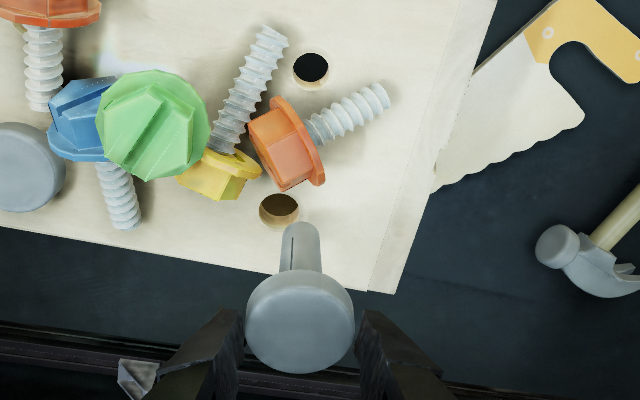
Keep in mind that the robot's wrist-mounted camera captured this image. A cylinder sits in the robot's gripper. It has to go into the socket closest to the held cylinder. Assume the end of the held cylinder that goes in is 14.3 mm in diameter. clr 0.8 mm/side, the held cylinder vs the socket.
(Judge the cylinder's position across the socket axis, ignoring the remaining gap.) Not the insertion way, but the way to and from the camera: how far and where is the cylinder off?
3.3 mm too far from the camera
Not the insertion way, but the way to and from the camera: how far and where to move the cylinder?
3.3 mm closer to the camera
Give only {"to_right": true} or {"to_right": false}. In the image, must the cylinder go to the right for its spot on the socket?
{"to_right": false}
